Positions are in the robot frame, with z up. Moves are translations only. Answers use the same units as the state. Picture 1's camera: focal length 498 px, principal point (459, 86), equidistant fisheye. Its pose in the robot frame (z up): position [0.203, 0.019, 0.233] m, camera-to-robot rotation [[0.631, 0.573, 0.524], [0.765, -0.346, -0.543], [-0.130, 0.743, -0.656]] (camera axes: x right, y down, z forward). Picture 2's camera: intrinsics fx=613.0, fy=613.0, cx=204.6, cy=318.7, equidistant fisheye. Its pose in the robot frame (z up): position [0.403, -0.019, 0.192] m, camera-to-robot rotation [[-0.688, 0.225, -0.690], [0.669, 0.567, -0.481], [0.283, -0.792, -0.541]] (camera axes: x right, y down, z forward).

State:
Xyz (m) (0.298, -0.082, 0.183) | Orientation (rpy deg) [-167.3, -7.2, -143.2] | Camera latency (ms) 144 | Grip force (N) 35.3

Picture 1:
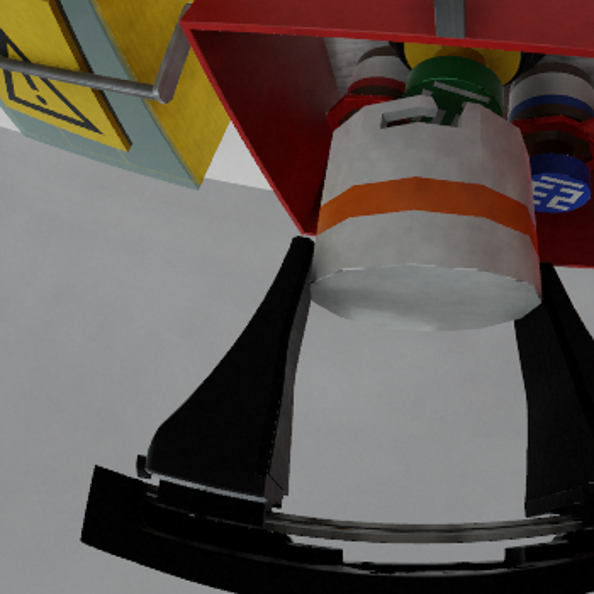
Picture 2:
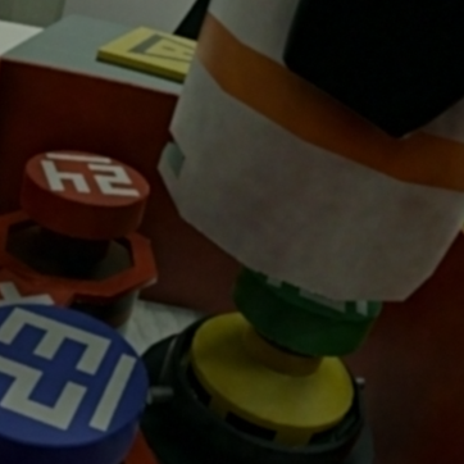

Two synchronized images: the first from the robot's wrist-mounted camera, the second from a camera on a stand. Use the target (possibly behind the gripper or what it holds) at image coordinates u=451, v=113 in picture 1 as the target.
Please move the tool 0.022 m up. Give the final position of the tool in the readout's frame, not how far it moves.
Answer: (0.298, -0.082, 0.205)

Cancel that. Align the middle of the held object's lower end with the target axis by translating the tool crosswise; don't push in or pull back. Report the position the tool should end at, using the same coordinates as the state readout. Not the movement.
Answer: (0.296, -0.073, 0.183)
